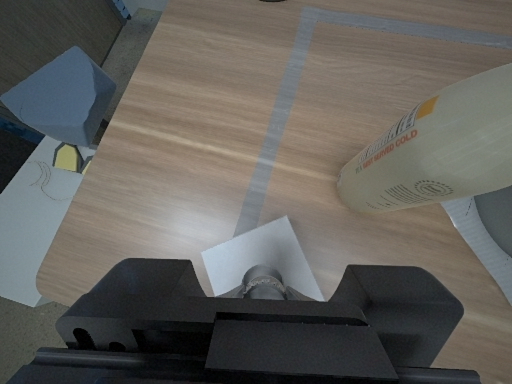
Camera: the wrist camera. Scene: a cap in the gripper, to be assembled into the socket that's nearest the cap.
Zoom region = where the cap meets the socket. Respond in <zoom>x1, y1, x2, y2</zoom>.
<zoom>210, 240, 310, 340</zoom>
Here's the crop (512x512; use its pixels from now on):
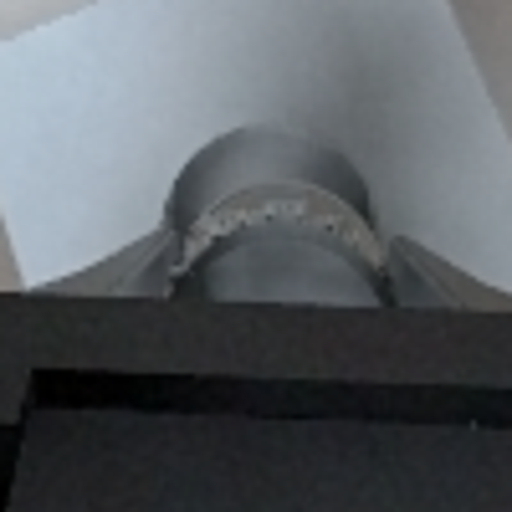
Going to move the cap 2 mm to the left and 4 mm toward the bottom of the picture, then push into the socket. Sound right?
No. That move goes the wrong way. Move the cap 2 mm to the left and 4 mm toward the top of the picture. Then slide it straight in.
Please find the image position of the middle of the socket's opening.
[269, 241]
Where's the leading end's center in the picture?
[281, 292]
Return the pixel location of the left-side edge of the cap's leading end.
[175, 290]
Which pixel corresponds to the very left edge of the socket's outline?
[159, 239]
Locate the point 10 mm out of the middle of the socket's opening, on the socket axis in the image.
[269, 258]
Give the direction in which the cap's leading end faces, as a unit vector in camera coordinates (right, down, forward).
[0.04, 0.24, 0.97]
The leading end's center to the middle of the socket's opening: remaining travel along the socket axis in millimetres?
Can't tell exactly from nearly end-on: probably 0 to 16 mm. A side view would help.
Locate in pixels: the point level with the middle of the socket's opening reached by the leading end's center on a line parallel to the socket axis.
[281, 265]
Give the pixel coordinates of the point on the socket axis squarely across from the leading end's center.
[268, 265]
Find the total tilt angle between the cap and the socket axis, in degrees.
1
